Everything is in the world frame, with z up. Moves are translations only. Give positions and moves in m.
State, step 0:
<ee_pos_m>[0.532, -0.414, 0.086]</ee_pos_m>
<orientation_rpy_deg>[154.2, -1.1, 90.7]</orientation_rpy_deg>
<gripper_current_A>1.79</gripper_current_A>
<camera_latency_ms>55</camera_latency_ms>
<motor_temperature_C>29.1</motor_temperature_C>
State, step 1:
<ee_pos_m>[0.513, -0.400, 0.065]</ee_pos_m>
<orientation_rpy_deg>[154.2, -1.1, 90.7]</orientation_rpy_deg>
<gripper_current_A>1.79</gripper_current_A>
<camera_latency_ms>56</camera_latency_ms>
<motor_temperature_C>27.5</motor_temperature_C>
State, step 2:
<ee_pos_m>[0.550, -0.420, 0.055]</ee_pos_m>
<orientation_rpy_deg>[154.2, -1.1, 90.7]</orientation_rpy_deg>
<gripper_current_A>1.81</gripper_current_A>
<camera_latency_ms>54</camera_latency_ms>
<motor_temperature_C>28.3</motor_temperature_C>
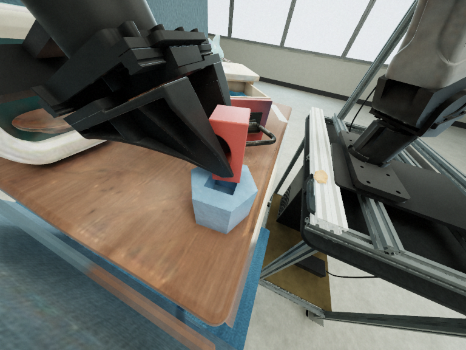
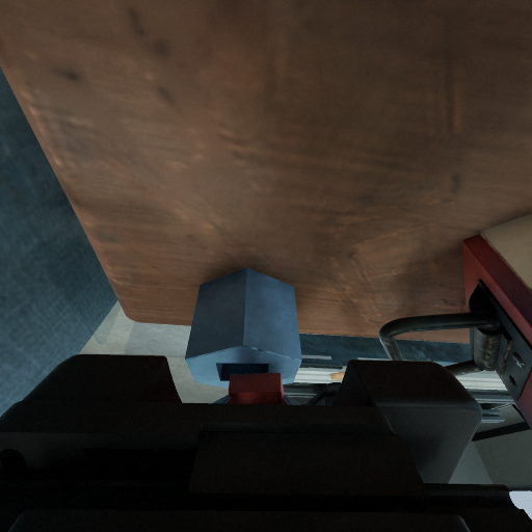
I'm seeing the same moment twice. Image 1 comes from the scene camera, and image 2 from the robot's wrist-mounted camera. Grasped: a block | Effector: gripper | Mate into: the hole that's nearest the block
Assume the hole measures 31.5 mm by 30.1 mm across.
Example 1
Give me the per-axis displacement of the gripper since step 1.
[0.037, -0.020, -0.010]
